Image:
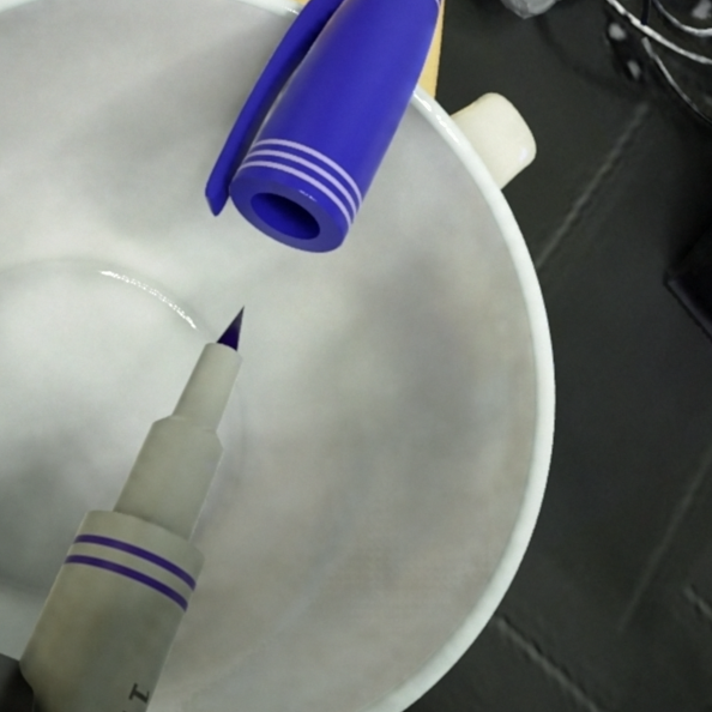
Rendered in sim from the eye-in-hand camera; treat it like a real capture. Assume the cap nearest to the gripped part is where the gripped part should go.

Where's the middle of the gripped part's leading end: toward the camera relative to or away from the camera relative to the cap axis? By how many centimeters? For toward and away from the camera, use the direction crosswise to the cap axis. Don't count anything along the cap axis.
Toward, 0.16 cm

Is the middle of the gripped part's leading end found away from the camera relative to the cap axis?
No

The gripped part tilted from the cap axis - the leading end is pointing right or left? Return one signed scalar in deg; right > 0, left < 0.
-4

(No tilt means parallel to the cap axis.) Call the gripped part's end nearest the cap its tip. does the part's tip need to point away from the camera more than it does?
no

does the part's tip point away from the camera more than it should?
yes
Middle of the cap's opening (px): [285, 216]
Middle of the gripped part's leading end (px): [244, 304]
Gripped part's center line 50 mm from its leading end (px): [96, 656]
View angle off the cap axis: 64°
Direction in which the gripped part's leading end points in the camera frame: [0.31, -0.83, 0.47]
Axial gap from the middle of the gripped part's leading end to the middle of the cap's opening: 1.56 cm
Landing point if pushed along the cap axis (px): [292, 214]
